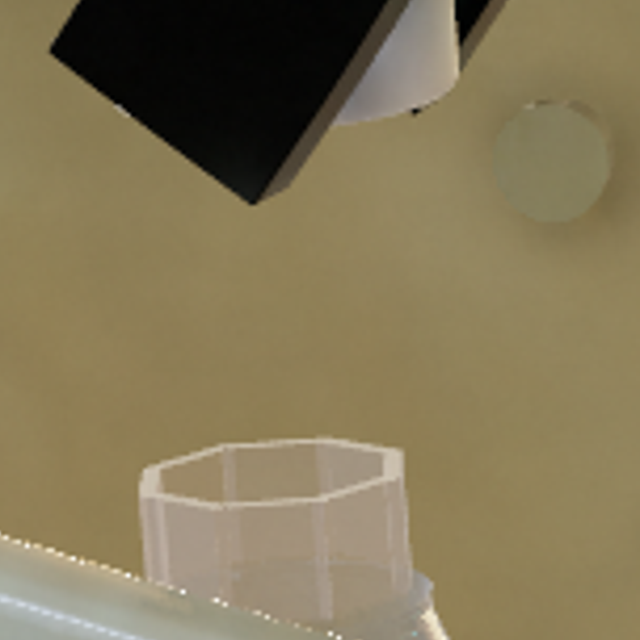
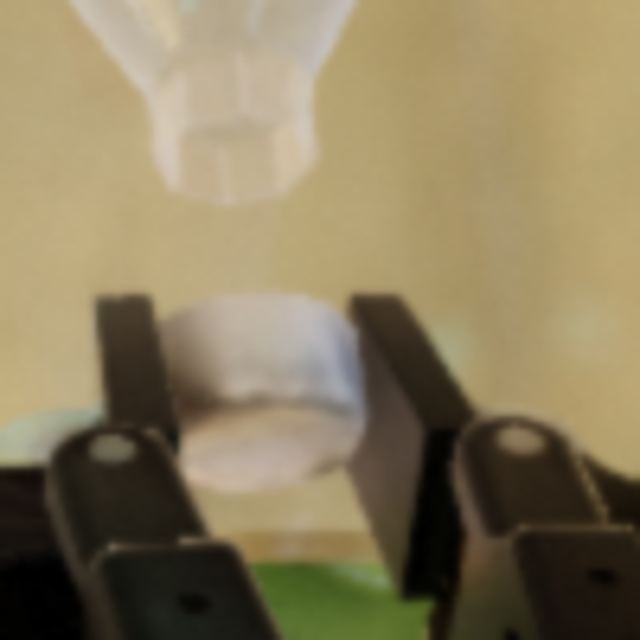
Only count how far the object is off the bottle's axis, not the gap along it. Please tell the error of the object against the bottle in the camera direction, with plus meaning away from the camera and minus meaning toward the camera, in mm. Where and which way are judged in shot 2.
-3.7 mm
